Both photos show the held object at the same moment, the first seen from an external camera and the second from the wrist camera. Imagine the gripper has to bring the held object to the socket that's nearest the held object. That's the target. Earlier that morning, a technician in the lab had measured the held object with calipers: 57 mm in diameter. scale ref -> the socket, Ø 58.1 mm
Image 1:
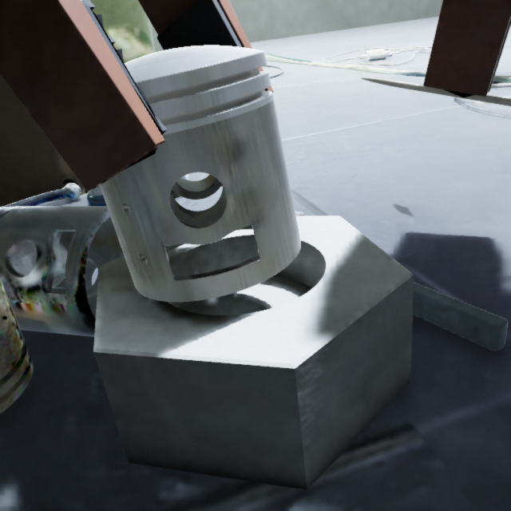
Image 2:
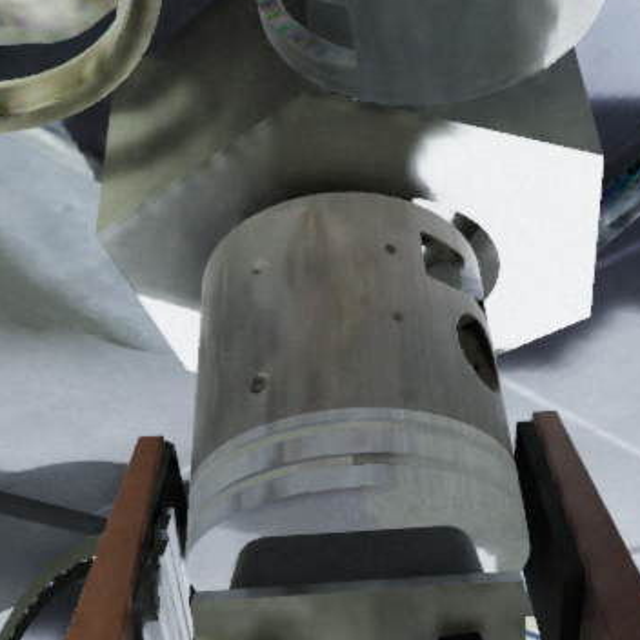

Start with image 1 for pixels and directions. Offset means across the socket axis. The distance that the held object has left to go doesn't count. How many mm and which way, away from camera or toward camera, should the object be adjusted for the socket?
1.6 mm away from the camera.
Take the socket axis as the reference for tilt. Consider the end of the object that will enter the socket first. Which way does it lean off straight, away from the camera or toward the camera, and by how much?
Toward the camera, 3.2°
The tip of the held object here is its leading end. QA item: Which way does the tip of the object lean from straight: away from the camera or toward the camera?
The tip leans 3.2° toward the camera.
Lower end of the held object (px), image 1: [217, 259]
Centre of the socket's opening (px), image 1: [241, 268]
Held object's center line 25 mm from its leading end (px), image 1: [198, 188]
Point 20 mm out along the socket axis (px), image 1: [233, 215]
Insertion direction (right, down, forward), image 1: [0.11, 0.89, 0.43]
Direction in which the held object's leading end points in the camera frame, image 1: [0.21, 0.90, 0.38]
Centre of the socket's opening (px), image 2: [364, 281]
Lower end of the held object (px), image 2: [341, 291]
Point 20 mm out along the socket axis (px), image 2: [370, 362]
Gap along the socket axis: 5.9 mm
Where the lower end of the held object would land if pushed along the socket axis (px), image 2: [340, 267]
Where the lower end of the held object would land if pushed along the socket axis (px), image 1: [220, 274]
